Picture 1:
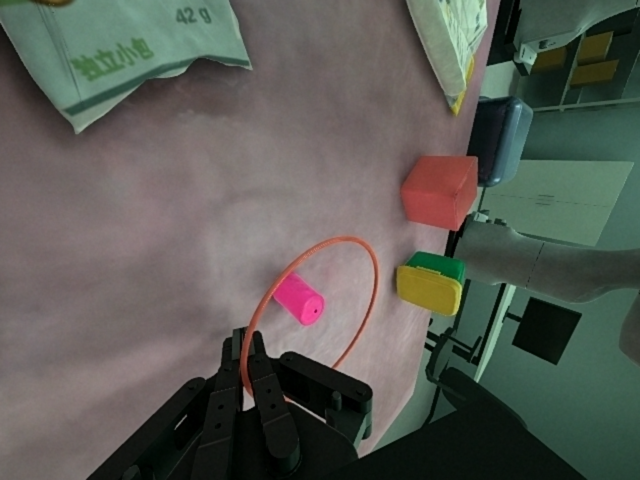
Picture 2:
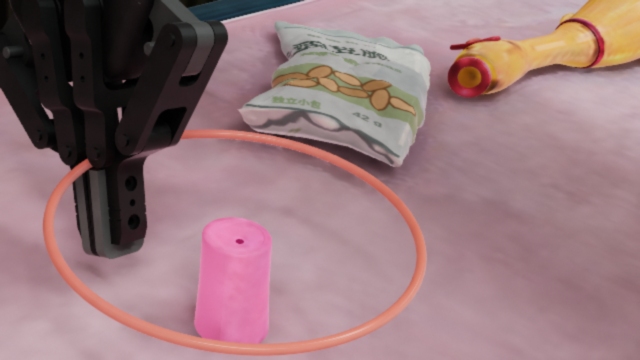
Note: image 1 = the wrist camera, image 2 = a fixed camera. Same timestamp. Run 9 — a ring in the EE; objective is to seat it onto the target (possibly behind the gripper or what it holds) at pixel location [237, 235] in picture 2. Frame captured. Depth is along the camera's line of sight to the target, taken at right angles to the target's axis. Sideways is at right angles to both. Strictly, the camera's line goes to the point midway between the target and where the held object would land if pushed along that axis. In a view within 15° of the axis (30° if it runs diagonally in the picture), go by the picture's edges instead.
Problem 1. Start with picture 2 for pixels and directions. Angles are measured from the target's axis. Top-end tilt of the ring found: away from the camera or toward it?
The top end is tilted 2.5° toward the camera.

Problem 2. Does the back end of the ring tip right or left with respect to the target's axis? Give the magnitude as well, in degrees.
0.9 degrees left

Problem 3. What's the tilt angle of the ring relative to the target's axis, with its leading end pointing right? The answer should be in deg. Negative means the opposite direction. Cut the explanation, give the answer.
+0.9

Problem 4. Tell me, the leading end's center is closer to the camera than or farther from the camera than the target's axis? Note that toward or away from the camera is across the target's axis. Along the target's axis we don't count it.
closer
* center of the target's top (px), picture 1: [313, 310]
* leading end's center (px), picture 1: [323, 319]
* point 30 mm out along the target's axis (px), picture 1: [339, 330]
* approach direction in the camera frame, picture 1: [-0.67, -0.27, 0.70]
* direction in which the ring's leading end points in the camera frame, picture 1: [-0.68, -0.31, 0.67]
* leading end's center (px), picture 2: [239, 229]
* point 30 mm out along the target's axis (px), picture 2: [247, 169]
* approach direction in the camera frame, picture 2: [-0.17, 0.86, 0.48]
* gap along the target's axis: 8 mm
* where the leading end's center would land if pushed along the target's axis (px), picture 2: [236, 246]
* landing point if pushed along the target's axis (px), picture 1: [317, 314]

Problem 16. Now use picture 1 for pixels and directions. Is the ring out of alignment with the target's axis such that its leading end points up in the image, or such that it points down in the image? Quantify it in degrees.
1.0 degrees up
